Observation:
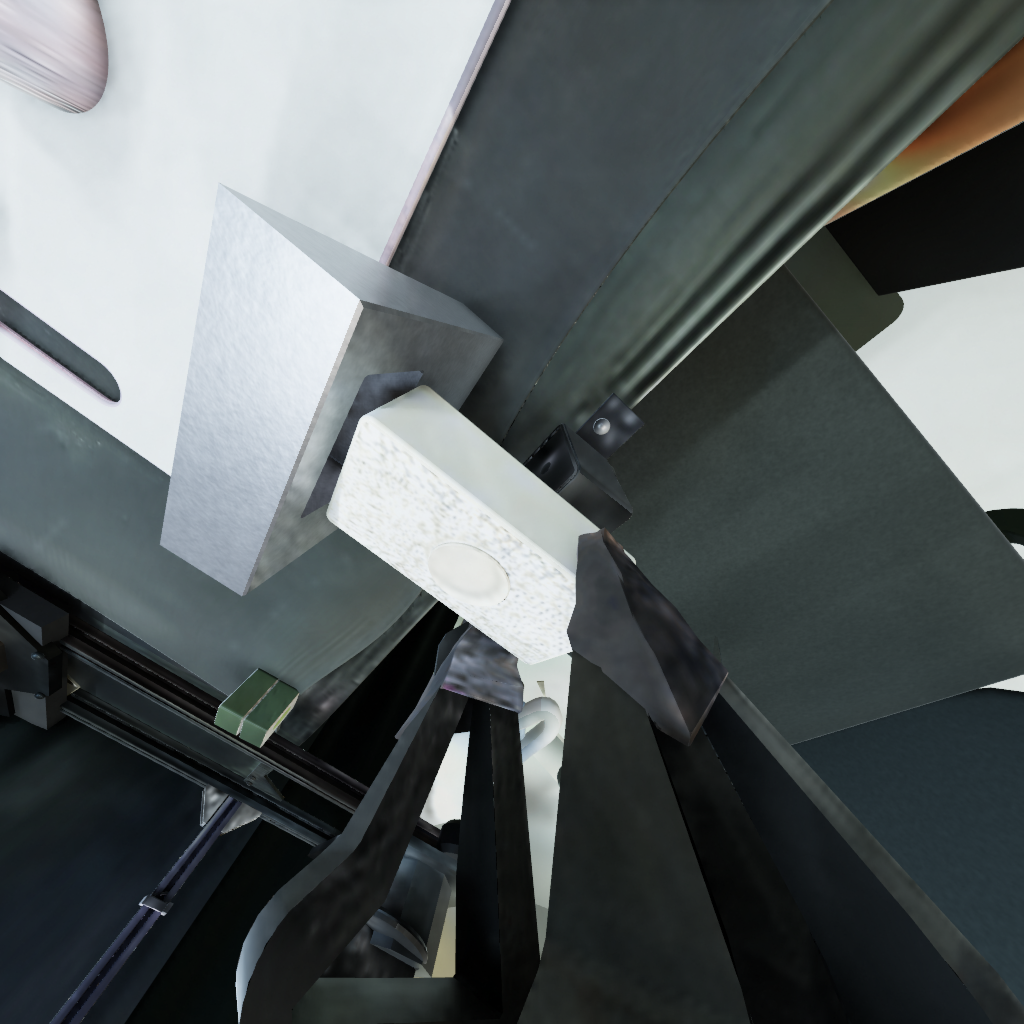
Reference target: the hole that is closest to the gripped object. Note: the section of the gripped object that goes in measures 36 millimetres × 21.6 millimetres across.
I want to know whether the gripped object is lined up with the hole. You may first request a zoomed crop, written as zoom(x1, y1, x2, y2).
zoom(190, 210, 650, 670)
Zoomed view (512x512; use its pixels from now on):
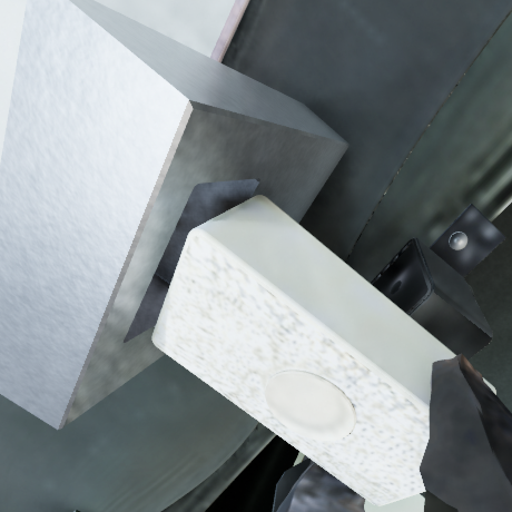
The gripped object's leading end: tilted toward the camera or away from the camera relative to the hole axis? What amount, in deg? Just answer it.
Toward, 1°
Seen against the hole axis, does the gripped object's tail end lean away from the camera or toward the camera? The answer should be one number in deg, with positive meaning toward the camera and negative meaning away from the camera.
-1
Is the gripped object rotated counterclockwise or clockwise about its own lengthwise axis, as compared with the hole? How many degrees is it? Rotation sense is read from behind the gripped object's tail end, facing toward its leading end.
Counterclockwise, 13°
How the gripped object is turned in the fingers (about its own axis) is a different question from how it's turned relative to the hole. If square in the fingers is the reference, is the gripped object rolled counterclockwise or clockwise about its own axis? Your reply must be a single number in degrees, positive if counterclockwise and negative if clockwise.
1
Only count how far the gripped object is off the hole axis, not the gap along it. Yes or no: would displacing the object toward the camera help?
No
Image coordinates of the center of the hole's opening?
[193, 259]
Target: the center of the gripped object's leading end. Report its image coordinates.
[201, 268]
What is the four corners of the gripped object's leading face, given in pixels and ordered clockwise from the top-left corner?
[189, 224], [258, 189], [208, 294], [147, 342]
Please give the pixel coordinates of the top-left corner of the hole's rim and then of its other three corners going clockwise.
[195, 183], [261, 178], [192, 303], [121, 344]
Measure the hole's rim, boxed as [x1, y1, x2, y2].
[121, 178, 261, 344]
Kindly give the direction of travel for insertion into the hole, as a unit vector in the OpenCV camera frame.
[-0.78, -0.61, -0.14]
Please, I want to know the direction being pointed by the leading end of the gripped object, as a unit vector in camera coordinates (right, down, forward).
[-0.77, -0.61, -0.17]
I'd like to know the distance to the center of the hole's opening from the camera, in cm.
8.6 cm
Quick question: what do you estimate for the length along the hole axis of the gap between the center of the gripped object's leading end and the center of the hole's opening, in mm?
3.3 mm
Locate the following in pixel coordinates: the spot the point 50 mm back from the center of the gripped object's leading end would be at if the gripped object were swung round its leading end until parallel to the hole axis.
[382, 405]
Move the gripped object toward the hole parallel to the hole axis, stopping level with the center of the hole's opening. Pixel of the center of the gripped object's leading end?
[188, 258]
